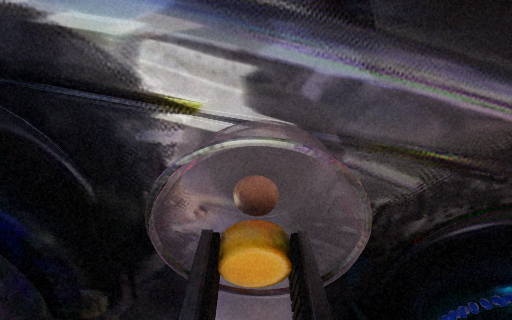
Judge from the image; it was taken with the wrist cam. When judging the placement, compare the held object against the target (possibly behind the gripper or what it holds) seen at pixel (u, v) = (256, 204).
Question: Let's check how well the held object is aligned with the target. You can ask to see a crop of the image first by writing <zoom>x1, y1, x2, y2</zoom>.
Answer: <zoom>190, 160, 310, 280</zoom>
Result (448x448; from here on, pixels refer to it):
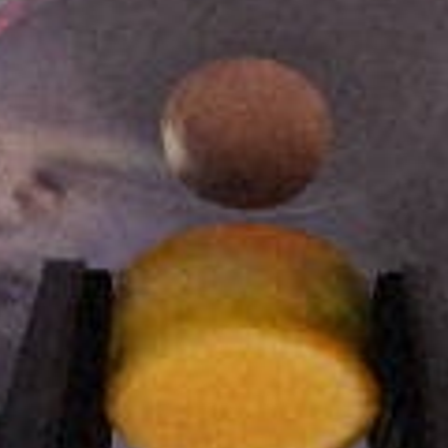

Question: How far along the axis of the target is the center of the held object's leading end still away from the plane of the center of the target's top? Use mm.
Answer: 17.0 mm

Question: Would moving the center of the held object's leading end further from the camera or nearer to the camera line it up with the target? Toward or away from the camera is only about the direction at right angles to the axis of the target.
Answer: nearer

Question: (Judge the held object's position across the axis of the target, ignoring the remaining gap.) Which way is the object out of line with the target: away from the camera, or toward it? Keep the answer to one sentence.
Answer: It is out of line away from the camera.

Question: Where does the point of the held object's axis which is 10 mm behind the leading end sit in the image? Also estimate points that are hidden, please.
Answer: [240, 376]

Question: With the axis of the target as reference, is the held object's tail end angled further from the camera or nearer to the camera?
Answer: further

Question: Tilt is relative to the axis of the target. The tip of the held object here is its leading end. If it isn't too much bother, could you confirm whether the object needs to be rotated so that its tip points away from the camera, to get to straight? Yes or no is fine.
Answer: Yes

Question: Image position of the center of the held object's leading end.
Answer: [242, 302]

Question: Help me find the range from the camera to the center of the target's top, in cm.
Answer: 12.5 cm

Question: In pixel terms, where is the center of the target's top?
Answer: [247, 167]

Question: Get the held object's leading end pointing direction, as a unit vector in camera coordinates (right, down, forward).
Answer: [0.02, -0.58, 0.82]

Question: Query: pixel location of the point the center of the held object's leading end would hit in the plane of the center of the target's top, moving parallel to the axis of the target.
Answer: [245, 203]

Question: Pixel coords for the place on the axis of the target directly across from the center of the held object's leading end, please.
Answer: [244, 265]
